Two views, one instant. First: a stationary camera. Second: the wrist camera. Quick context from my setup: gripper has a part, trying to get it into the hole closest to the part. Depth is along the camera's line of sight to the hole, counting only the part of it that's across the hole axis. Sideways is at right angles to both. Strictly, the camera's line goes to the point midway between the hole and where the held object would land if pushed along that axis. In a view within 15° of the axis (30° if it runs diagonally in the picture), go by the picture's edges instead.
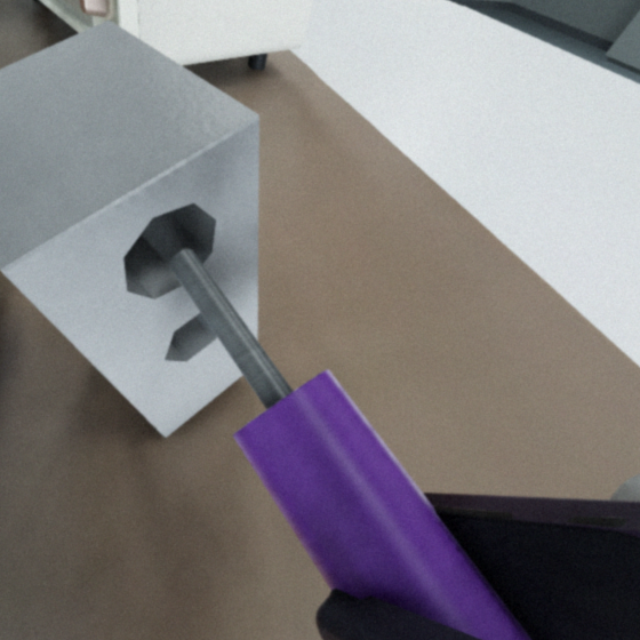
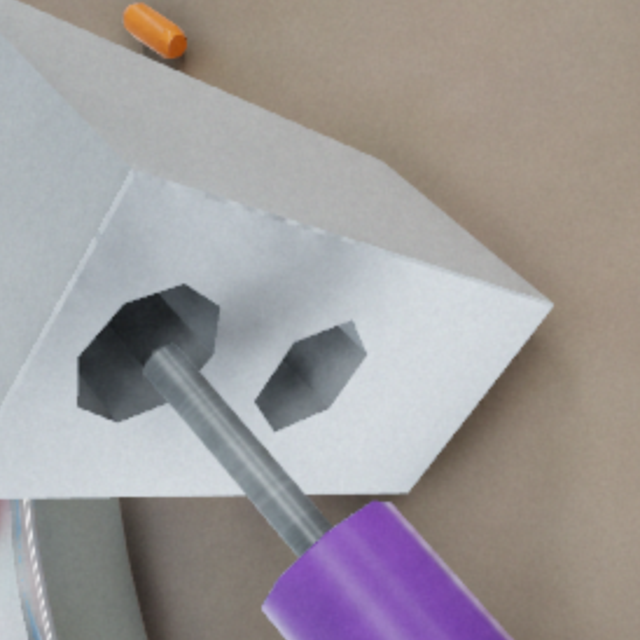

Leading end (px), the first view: (179, 255)
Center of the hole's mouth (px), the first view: (172, 255)
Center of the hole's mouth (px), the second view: (149, 356)
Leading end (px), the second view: (157, 355)
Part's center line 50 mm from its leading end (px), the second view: (398, 638)
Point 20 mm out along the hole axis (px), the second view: (230, 451)
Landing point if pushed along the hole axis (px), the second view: (153, 350)
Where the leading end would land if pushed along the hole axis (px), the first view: (176, 252)
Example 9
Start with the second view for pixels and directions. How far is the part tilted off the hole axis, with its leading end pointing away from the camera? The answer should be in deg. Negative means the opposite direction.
-12
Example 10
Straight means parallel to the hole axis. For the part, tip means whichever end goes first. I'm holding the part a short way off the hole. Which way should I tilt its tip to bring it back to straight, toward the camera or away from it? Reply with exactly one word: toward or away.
away
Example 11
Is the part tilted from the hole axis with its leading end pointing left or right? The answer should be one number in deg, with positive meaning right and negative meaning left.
0
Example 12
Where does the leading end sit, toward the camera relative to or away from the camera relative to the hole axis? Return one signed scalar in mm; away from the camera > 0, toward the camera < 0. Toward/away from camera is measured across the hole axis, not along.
-0.4
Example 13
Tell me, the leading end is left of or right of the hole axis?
Right
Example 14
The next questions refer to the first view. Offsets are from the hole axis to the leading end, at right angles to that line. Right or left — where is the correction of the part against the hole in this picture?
Left
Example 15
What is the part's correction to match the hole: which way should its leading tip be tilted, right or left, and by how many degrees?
Left, 9 degrees
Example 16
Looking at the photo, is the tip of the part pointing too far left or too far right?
It's pointing too far right.
